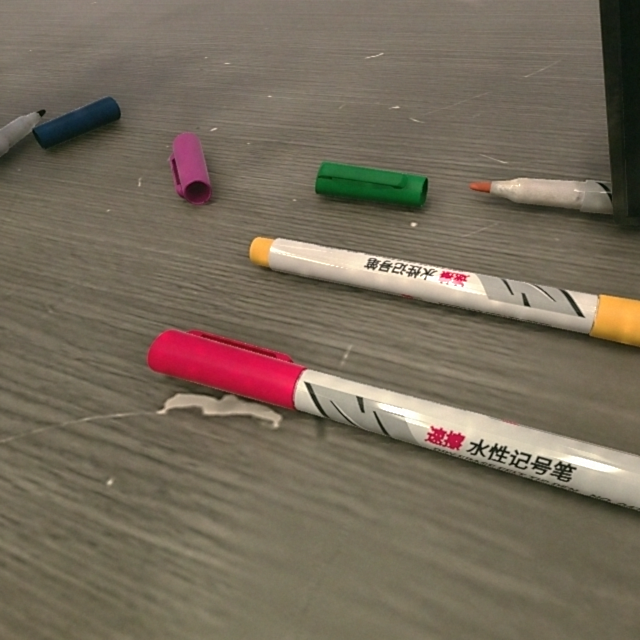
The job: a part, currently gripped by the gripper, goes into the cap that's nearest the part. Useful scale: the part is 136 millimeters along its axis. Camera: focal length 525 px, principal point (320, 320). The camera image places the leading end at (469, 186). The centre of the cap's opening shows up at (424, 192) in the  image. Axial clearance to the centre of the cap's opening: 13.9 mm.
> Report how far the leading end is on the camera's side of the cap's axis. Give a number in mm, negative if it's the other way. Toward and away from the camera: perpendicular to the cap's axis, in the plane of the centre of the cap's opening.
-6

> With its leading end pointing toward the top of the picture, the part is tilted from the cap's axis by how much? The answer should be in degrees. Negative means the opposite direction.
-3

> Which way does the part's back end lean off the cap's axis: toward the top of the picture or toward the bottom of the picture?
up

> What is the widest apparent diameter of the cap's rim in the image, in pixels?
27

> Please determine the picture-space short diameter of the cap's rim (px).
5

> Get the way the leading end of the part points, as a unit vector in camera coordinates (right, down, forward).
[-0.93, -0.17, 0.32]

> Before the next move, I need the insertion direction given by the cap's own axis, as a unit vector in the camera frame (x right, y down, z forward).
[-0.91, -0.22, 0.35]

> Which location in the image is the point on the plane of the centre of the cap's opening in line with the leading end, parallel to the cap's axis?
(430, 181)

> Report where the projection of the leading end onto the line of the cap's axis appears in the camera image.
(464, 197)
